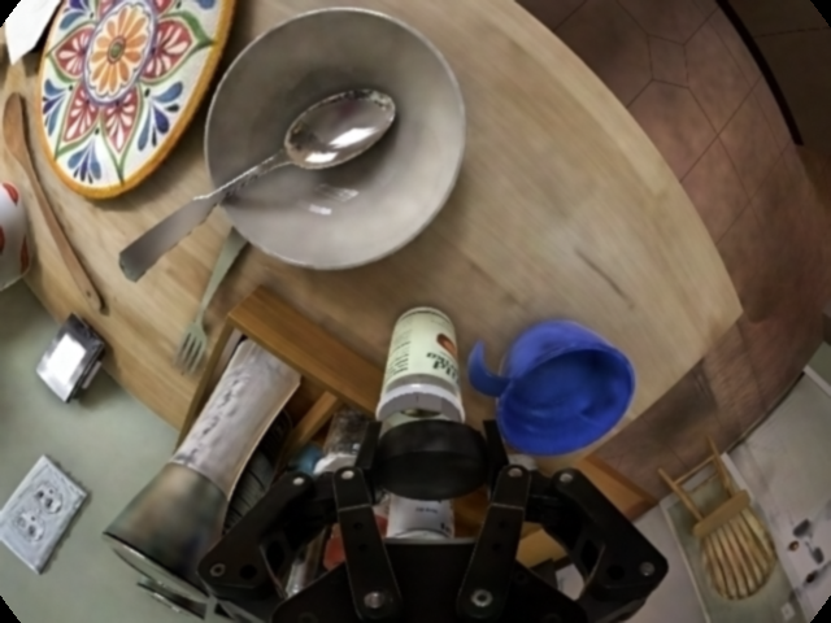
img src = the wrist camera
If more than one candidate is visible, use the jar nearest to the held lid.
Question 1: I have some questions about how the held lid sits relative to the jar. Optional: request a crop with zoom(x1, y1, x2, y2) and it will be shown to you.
zoom(360, 290, 580, 510)
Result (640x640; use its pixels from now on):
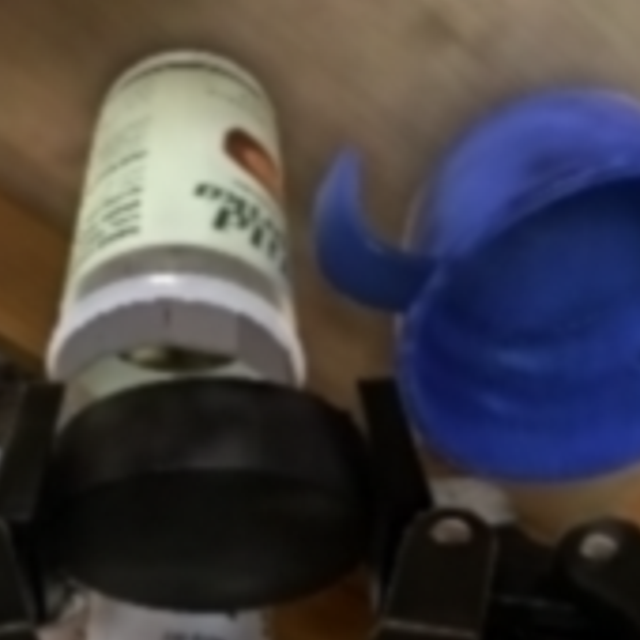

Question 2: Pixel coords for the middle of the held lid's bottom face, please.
(209, 467)

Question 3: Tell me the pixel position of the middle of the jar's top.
(172, 433)

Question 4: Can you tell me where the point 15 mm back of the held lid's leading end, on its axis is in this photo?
(209, 549)

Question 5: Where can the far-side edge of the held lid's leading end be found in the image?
(205, 539)

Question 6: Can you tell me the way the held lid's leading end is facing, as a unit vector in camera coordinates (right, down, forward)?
[0.03, -0.58, 0.81]

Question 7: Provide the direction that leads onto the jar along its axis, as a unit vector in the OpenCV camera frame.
[0.04, -0.44, 0.90]

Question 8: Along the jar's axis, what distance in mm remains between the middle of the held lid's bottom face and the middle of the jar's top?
13.5 mm

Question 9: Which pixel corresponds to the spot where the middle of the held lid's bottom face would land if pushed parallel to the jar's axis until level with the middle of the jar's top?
(210, 408)

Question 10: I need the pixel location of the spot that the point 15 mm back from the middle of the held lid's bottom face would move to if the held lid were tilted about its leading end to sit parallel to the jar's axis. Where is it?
(208, 541)

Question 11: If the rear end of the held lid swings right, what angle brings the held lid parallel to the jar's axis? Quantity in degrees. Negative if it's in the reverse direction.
-1

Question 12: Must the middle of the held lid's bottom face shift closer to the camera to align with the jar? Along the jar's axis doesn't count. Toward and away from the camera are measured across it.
no

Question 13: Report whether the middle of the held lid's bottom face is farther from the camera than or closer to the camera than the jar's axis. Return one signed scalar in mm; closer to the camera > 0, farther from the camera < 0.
6.6

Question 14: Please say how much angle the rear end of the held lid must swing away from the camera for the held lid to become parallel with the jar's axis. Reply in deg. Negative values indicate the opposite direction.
-9

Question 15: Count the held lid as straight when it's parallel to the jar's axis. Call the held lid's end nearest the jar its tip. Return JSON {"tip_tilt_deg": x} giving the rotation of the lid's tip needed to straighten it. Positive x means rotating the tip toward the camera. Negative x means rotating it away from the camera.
{"tip_tilt_deg": -9}

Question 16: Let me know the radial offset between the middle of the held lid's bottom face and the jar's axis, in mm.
9.2 mm
